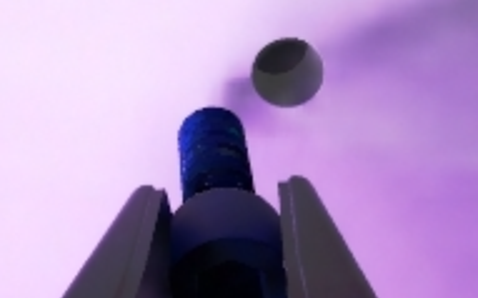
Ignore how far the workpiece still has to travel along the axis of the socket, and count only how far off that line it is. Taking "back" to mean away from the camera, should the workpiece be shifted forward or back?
forward

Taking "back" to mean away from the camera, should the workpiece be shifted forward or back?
forward

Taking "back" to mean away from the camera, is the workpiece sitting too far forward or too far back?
too far back

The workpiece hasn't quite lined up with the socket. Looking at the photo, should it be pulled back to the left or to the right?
It should be pulled back to the right.

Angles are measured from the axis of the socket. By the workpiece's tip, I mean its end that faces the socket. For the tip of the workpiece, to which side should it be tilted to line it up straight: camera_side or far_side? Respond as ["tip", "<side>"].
["tip", "far_side"]
